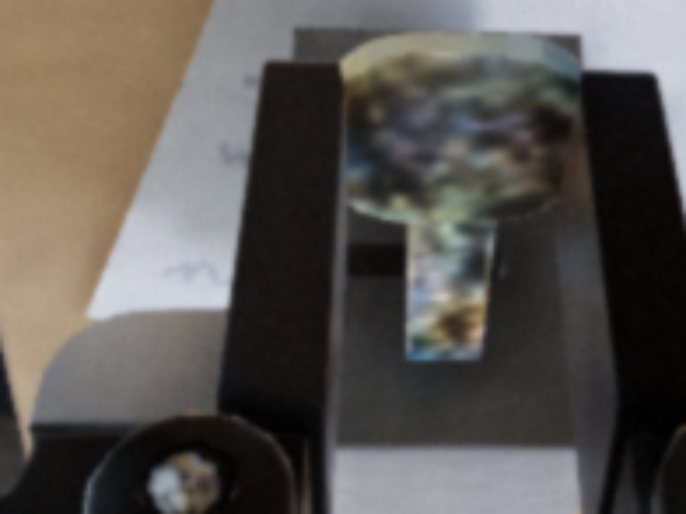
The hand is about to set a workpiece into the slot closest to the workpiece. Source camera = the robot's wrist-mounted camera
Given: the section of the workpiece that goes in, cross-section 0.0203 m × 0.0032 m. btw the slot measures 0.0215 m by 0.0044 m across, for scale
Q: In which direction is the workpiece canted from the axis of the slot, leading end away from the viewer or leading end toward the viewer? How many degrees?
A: Toward, 7°
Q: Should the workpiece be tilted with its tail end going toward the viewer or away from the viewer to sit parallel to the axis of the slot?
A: Toward
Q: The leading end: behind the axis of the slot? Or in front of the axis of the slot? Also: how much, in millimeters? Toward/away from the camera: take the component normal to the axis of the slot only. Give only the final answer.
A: In front, 11.3 mm
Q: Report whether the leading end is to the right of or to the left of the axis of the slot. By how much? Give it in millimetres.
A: Right, 3.8 mm
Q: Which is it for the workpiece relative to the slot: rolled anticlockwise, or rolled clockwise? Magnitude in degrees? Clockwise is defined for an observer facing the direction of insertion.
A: Anticlockwise, 2°
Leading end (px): x=443, y=347
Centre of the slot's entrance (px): x=416, y=260
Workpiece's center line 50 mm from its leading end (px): x=464, y=71
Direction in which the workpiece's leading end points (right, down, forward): [-0.08, 0.60, 0.80]
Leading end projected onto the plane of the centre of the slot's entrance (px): x=442, y=351
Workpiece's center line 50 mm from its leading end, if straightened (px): x=462, y=129
